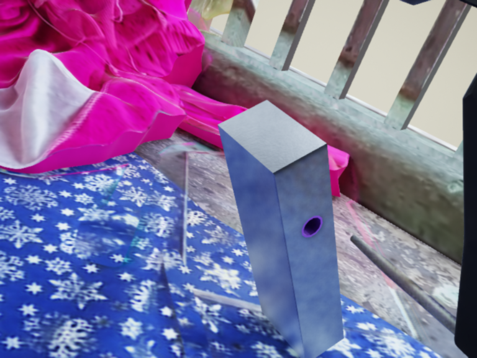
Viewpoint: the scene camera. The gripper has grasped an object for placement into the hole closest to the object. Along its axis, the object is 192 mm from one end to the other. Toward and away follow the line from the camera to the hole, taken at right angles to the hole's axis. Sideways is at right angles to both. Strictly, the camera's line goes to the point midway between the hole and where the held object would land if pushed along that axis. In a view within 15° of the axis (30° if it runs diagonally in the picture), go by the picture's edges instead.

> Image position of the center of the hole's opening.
[312, 226]
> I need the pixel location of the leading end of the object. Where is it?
[351, 236]
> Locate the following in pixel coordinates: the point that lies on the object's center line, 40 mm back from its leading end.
[434, 308]
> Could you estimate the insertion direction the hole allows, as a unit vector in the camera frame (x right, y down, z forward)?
[-0.52, -0.50, 0.69]
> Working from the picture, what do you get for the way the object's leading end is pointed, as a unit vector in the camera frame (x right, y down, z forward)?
[-0.52, -0.50, 0.69]
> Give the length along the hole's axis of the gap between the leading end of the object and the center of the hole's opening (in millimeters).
14.4 mm
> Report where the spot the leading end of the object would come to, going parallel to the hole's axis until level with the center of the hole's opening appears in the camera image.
[327, 215]
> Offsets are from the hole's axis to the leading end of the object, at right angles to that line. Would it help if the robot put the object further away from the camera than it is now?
No
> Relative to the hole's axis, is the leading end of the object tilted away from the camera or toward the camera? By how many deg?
0°
